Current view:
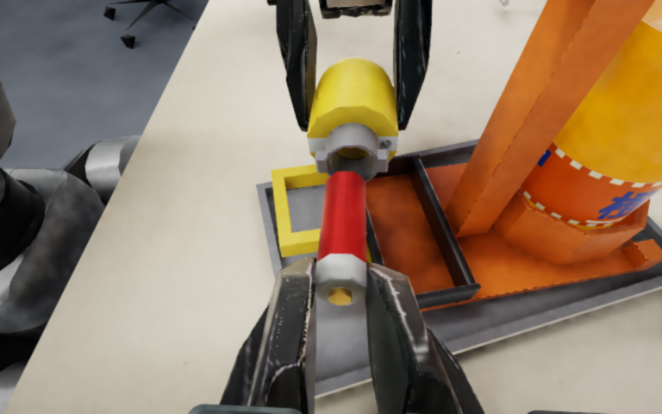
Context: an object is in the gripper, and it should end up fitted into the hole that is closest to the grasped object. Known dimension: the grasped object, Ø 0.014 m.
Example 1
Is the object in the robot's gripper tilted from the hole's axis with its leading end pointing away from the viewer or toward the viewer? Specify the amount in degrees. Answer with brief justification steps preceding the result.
If it were straight, the object would be seen about 46° from end-on
It's seen about 42° from end-on
Its rear end leans 46 - 42 = 4° toward the viewer, so its leading end points away from the viewer
Answer: Away, 4°
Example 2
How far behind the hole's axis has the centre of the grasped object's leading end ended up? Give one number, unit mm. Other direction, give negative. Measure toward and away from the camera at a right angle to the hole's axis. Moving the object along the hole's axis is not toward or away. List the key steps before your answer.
Leading end at (345, 185), hole at (351, 166)
Gap along the axis ≈ 4.6 mm
Pushed straight in, it lands at (346, 176)
Its miss has a component of 10.0 px away from the viewer
Scale that way ≈ 1.99 px/mm
Offset = 10.0 / 1.99 = 5.0 mm
Answer: 5.0
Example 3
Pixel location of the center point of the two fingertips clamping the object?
(339, 269)
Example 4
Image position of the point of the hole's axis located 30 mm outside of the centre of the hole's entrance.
(348, 234)
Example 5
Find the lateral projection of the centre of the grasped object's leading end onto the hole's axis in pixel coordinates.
(351, 175)
